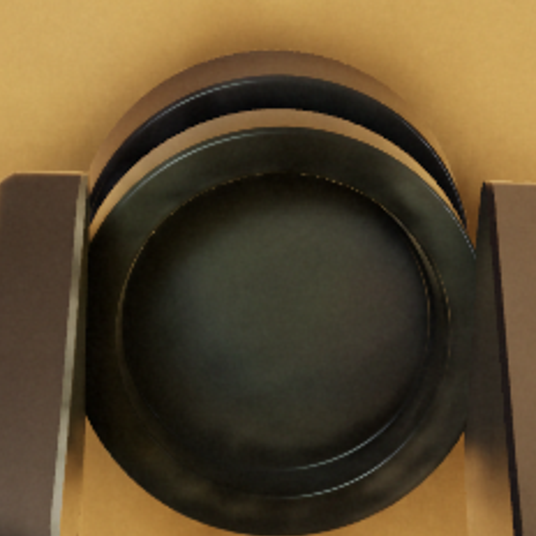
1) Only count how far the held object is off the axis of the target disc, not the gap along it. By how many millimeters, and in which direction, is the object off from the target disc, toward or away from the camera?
0.8 mm away from the camera
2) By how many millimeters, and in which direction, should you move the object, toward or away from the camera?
0.8 mm toward the camera
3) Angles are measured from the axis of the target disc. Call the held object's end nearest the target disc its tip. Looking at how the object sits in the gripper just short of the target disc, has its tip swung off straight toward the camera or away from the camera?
Its tip has swung 8° away from the camera.
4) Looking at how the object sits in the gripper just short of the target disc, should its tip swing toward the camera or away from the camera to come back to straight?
Its tip should swing 8° toward the camera.
